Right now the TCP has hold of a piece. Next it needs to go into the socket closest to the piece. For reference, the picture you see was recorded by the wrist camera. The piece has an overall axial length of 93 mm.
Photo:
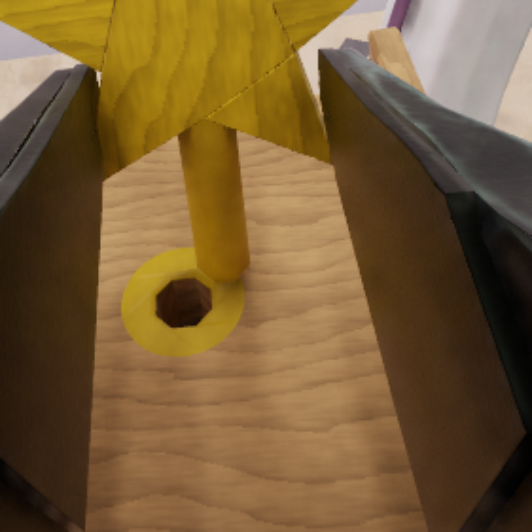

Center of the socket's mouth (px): [182, 298]
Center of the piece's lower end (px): [224, 267]
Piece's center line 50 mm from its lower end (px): [196, 53]
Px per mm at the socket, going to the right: 5.2
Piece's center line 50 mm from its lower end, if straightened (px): [176, 60]
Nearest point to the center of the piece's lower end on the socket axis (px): [179, 288]
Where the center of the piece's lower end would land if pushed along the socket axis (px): [226, 277]

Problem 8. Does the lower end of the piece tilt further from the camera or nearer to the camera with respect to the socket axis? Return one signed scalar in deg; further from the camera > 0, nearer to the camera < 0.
-1

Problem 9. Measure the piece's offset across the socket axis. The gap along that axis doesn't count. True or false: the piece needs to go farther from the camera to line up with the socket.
False

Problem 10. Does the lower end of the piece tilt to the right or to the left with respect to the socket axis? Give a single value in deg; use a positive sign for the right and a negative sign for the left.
-4

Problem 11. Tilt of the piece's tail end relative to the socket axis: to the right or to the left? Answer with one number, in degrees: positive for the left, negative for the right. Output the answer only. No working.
-4
